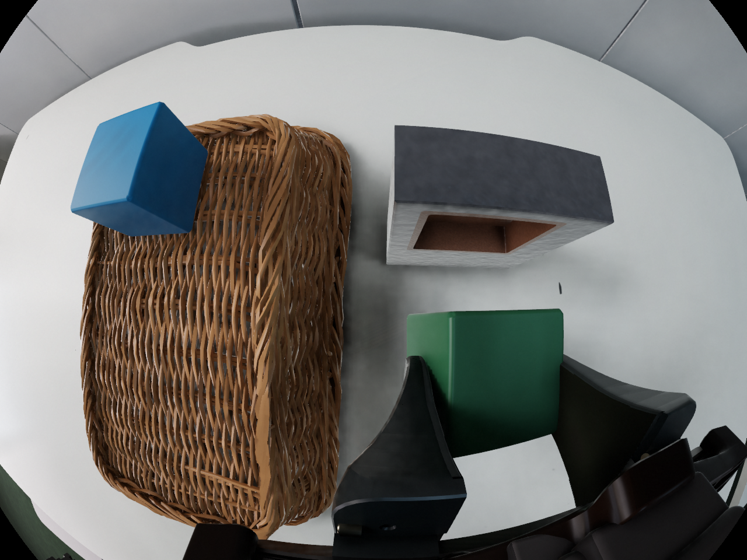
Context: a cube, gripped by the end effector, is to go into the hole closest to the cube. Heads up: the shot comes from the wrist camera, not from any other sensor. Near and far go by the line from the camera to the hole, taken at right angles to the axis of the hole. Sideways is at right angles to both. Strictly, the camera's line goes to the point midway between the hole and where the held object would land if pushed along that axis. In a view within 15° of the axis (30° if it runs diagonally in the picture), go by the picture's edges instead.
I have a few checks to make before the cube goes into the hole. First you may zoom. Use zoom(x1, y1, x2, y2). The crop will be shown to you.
zoom(330, 140, 690, 500)
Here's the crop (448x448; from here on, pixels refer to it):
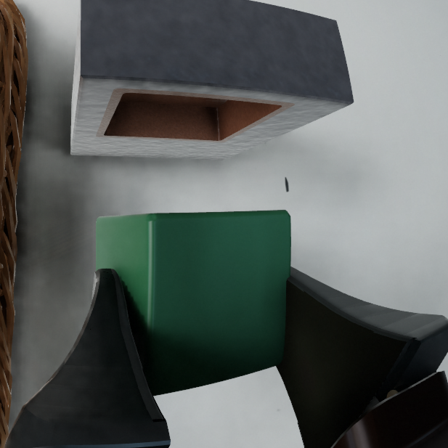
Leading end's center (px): (186, 214)
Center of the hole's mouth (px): (183, 121)
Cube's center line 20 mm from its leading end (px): (186, 274)
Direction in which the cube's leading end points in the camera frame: [0.00, -0.99, 0.13]
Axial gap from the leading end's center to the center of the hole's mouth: 32.7 mm
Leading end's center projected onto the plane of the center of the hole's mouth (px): (184, 117)

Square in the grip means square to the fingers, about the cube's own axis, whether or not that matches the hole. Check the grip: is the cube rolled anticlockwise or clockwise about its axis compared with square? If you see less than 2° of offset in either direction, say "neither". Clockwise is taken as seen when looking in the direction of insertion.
Clockwise

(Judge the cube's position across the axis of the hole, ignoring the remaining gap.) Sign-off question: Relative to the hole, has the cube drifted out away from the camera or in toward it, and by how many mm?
In toward the camera, 5.2 mm

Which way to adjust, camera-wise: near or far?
Far.

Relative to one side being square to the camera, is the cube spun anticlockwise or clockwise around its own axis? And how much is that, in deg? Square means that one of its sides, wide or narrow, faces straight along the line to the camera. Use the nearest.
30° clockwise

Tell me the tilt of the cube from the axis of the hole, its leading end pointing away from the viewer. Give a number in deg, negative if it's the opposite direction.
-1

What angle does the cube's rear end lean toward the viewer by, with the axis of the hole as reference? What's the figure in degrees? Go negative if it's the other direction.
-1

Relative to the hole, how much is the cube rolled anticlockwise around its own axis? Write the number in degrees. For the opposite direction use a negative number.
-11

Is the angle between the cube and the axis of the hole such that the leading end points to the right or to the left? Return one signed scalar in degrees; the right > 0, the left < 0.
-2
